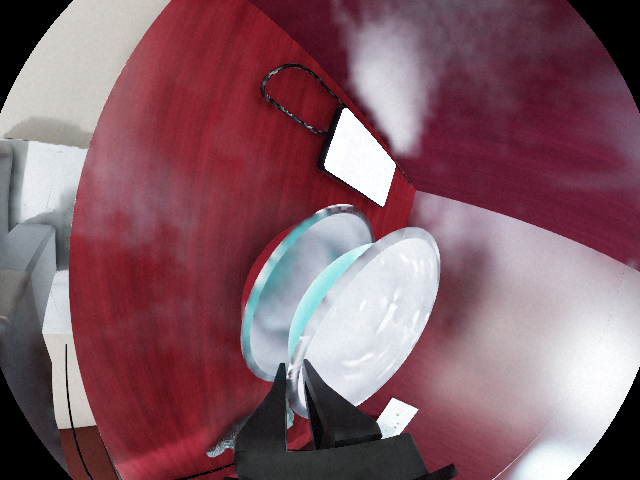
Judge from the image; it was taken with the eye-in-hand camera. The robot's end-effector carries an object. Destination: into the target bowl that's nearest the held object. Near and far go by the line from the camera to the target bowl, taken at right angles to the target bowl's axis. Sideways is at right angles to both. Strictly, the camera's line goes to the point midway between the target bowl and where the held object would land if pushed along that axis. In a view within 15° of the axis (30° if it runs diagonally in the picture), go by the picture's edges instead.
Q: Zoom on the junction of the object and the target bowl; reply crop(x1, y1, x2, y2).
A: crop(160, 70, 490, 400)
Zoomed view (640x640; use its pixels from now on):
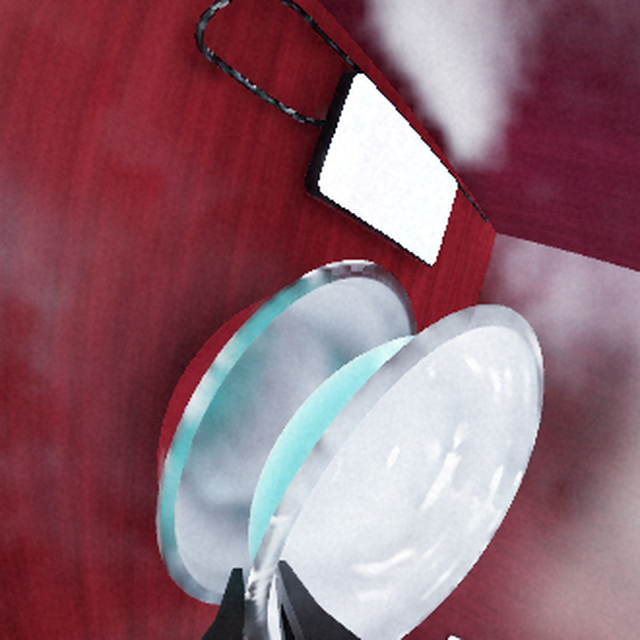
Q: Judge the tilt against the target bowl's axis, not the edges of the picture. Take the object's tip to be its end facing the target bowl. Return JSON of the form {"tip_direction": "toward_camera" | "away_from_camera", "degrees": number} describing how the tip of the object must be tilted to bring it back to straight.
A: {"tip_direction": "toward_camera", "degrees": 12}
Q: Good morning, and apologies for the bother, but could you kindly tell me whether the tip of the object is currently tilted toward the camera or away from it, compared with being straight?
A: Away
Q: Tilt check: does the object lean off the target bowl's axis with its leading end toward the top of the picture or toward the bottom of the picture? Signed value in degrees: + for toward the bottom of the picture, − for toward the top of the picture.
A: -5
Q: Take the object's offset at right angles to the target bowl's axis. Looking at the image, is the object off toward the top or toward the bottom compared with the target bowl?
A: It's off toward the top of the image.
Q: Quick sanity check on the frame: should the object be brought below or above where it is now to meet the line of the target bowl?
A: Below
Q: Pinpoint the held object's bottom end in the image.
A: x=357, y=467
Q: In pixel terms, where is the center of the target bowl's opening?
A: x=321, y=451
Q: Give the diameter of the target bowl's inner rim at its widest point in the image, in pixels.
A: 350
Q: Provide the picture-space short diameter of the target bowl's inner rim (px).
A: 180
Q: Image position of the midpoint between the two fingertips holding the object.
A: x=259, y=574
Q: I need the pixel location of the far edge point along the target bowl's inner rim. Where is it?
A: x=375, y=480
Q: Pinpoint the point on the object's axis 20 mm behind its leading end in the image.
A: x=388, y=487
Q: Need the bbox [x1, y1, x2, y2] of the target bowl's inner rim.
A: [175, 278, 412, 594]
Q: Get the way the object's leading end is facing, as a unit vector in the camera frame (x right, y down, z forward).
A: [-0.61, -0.27, 0.75]
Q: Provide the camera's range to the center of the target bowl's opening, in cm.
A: 22.8 cm
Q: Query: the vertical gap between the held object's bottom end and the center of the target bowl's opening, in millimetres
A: 21
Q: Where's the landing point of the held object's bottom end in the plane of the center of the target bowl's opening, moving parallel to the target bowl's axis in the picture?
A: x=322, y=447
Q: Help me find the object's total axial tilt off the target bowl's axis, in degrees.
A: 13
